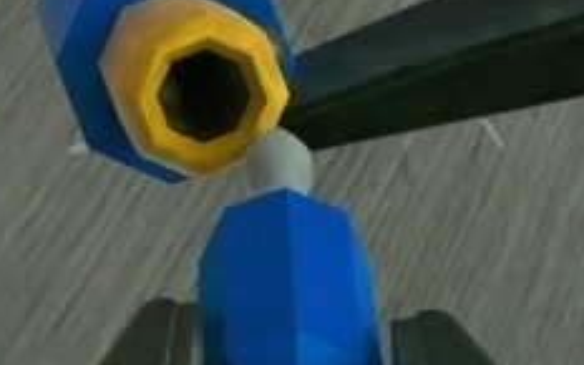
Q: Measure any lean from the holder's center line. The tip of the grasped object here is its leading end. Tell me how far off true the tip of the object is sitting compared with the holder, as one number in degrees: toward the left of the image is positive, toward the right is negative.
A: -7°
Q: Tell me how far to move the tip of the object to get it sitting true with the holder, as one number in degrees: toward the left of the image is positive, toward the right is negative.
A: 7°
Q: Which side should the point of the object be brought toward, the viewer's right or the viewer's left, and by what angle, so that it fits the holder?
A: The viewer's left, 7°
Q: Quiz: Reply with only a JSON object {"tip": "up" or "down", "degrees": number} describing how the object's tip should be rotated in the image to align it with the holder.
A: {"tip": "down", "degrees": 14}
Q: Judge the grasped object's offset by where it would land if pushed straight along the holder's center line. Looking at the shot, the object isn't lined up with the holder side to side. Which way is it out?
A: Right
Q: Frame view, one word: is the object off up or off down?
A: down
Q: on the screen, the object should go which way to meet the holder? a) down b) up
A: b
